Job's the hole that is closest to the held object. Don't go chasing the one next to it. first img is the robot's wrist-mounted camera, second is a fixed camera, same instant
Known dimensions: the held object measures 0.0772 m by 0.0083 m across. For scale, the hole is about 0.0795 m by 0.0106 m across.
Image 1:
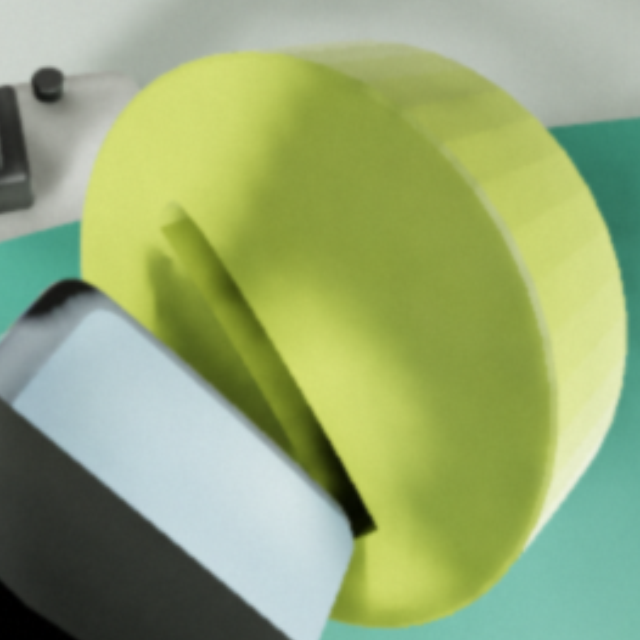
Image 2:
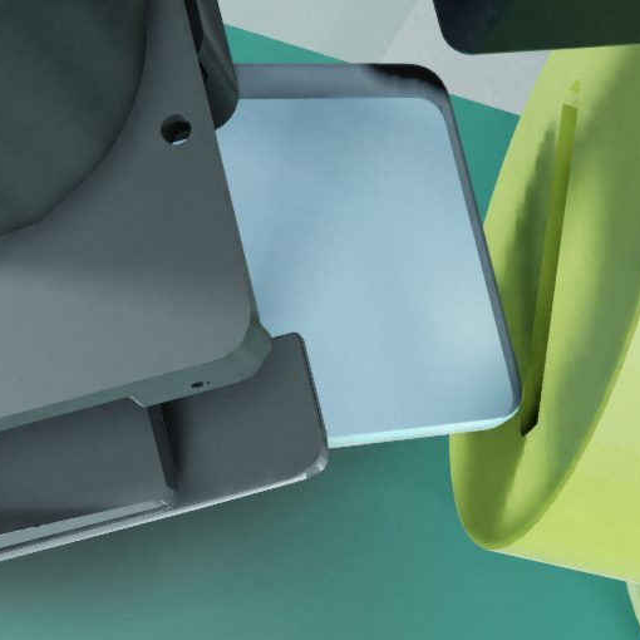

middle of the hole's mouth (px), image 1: x=266, y=367
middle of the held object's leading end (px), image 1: x=217, y=402
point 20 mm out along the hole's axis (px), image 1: x=197, y=405
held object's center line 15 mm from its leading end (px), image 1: x=186, y=455
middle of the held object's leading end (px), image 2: x=481, y=241
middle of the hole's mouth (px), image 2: x=551, y=252
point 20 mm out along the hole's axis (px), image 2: x=459, y=226
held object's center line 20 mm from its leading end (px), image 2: x=393, y=246
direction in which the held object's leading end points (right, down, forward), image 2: [0.84, -0.12, 0.53]
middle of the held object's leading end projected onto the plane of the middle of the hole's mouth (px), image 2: x=548, y=260
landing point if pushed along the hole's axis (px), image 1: x=266, y=374

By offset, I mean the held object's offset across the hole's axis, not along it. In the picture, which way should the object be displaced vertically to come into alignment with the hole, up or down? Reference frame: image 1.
Up

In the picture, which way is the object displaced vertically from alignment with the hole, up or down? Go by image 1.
Down

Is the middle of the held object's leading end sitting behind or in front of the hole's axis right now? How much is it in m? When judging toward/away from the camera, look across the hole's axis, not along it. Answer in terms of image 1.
0.0012 m behind

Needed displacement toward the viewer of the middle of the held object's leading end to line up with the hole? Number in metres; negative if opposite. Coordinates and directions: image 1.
0.0012

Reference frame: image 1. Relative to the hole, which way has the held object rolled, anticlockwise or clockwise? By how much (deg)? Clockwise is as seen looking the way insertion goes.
1.0° anticlockwise

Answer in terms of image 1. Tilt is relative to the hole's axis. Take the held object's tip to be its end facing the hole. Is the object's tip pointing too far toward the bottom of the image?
No

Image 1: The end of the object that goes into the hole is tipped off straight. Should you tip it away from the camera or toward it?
toward

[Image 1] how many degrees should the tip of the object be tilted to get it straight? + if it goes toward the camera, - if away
+9.7°
